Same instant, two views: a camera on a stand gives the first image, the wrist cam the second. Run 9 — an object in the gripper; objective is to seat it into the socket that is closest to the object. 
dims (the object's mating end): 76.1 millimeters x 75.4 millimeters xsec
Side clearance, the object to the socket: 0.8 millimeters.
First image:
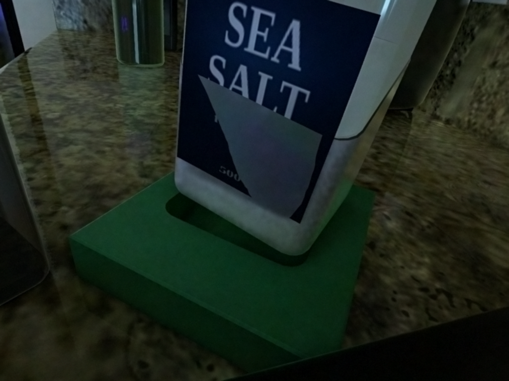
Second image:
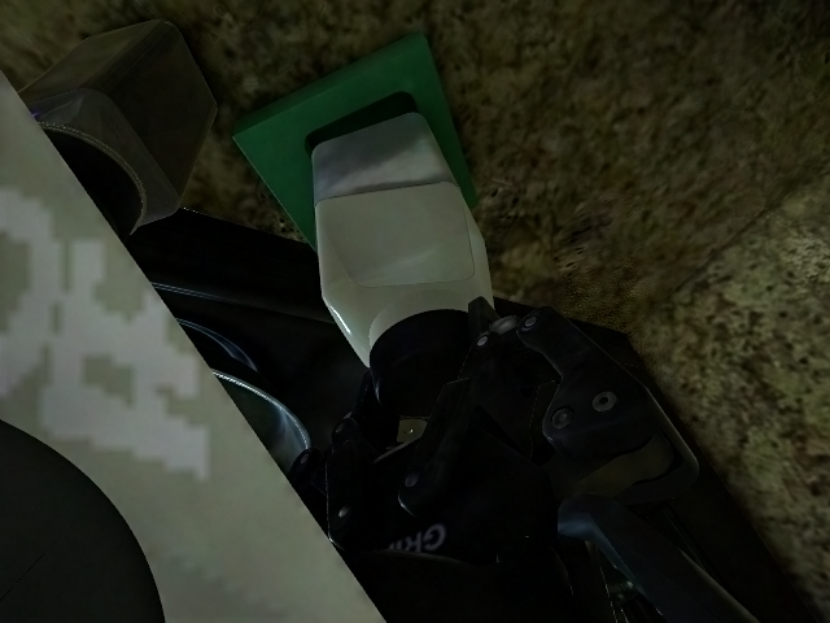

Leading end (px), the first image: (265, 192)
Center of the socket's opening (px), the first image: (256, 199)
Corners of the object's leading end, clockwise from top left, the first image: (168, 189), (246, 148), (346, 195), (296, 264)
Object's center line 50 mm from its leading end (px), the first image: (289, 103)
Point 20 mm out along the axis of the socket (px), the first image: (261, 169)
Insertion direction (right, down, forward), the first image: [-0.14, 0.83, 0.54]
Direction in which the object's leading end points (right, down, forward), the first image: [-0.20, 0.82, 0.54]
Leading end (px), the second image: (381, 176)
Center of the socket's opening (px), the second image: (377, 165)
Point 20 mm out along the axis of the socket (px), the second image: (380, 180)
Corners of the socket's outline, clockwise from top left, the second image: (296, 139), (409, 85), (447, 189), (352, 230)
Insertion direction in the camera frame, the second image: [-0.16, -0.70, 0.69]
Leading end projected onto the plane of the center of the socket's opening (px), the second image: (379, 171)
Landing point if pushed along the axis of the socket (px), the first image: (263, 203)

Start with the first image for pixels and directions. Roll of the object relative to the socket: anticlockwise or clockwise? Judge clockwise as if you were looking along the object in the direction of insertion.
Clockwise

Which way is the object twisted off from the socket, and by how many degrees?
Clockwise, 7°

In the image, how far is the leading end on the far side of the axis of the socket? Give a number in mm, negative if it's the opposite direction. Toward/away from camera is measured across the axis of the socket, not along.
-1.8

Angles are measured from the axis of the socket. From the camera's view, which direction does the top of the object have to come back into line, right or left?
Left

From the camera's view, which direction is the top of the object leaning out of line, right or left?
Right

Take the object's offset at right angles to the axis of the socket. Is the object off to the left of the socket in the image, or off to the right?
It's off to the right.

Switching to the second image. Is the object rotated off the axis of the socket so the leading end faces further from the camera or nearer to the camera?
Nearer

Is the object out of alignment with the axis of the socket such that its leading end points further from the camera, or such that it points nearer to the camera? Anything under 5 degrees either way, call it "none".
none
